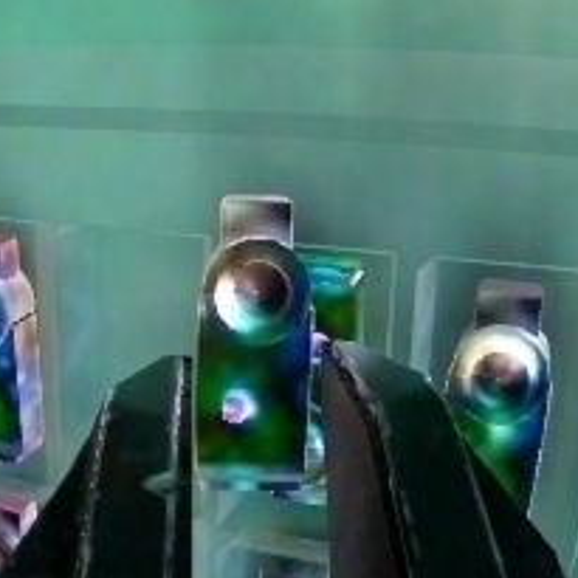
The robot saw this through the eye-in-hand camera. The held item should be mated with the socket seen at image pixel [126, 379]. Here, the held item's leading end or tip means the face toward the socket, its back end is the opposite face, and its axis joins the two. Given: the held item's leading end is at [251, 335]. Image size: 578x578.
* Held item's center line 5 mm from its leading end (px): [254, 344]
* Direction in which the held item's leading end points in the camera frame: [0.07, -0.12, 0.99]
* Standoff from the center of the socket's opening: 4.7 mm
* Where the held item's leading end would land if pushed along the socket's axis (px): [262, 323]
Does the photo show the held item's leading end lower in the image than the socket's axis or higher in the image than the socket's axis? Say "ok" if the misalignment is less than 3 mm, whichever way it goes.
Higher
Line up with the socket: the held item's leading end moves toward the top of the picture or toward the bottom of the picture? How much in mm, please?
10.6 mm down
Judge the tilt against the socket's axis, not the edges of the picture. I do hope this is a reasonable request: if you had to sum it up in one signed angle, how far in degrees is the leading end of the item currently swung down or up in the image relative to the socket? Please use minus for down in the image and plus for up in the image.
-7.8°
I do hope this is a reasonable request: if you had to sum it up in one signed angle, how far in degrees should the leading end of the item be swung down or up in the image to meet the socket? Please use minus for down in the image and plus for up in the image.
+7.8°
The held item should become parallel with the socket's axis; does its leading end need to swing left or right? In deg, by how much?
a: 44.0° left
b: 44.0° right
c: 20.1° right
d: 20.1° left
c
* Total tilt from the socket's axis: 21.7°
